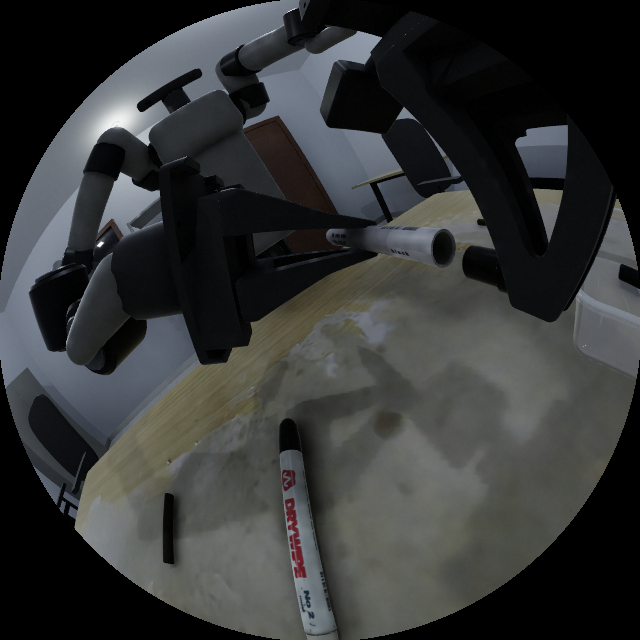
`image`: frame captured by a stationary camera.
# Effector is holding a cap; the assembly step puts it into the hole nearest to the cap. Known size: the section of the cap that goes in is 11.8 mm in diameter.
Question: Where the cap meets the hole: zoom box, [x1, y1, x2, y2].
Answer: [410, 210, 530, 330]
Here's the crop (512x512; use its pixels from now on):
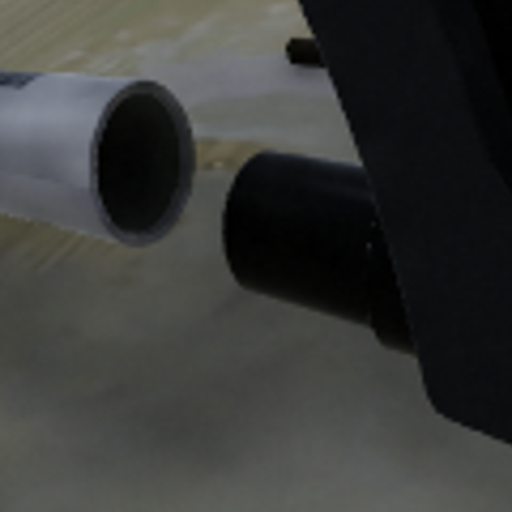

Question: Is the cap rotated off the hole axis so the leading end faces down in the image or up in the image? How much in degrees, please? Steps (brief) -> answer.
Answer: Leading end at (260, 221)
10 mm back along its center line: (361, 245)
If it were straight, that would be at (361, 249)
The difference has a component of 3.8 px up in the image
At about 13.37 px/mm, that's 3.8 / 13.37 = 0.3 mm
Its tail end leans asin(0.3 / 10) = 2° that way, so its leading end points down in the image
Final answer: Down, 2°

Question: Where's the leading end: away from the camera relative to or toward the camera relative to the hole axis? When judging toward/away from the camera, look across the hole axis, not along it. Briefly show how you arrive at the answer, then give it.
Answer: Leading end at (260, 221), hole at (146, 164)
Gap along the axis ≈ 8.5 mm
Pushed straight in, it lands at (182, 203)
Its miss has a component of 41.7 px away from the camera
Scale that way ≈ 7.21 px/mm
Offset = 41.7 / 7.21 = 5.8 mm
Final answer: Away
